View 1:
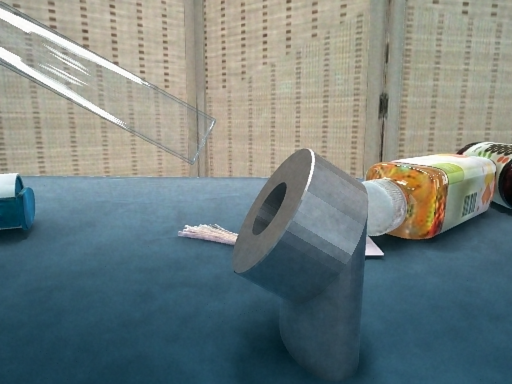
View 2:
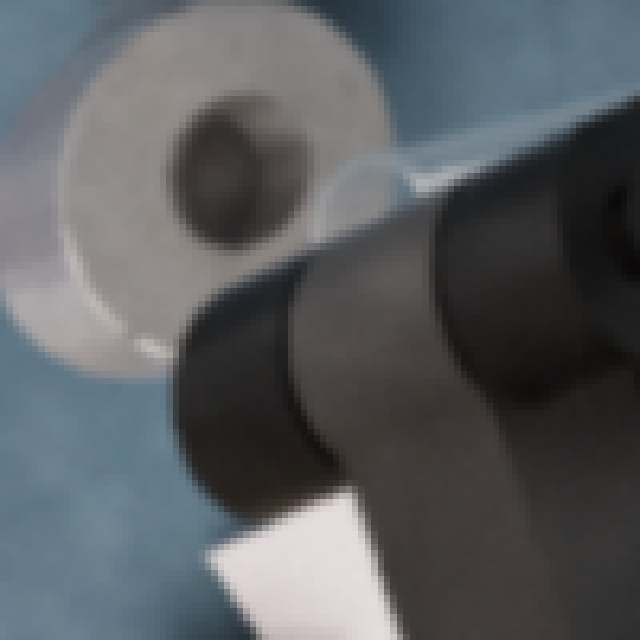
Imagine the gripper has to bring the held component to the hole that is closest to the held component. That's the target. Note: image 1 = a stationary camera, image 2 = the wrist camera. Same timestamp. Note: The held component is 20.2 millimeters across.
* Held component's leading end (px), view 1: (204, 142)
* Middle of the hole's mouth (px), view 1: (268, 208)
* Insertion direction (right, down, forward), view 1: [0.84, 0.50, 0.23]
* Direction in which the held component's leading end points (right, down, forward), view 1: [0.87, 0.46, 0.15]
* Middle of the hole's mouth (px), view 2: (242, 169)
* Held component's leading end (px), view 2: (371, 229)
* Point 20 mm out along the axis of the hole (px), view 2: (312, 147)
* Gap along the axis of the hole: 33.0 mm
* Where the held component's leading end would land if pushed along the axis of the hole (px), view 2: (250, 260)
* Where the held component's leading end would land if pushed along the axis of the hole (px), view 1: (274, 185)
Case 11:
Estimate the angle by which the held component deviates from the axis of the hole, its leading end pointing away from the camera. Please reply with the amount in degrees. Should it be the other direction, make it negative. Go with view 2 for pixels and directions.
-5
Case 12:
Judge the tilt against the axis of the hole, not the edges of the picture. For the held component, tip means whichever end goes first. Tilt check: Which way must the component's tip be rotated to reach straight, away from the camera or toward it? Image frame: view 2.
The tip must be rotated 5° away from the camera.
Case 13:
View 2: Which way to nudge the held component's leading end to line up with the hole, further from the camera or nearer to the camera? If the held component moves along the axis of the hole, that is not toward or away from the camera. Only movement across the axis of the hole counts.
Further
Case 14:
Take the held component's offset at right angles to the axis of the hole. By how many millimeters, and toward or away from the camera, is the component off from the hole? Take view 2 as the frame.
0.9 mm toward the camera.
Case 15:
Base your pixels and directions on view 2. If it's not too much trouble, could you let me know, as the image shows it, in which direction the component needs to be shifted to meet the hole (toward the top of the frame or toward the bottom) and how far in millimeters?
Toward the top of the frame, 13.6 mm
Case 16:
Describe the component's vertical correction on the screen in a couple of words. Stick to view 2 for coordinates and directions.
Move it up
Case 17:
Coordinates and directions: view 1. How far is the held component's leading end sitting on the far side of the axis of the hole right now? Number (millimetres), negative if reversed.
10.2
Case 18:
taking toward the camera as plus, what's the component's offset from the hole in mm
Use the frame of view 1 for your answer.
-10.2 mm
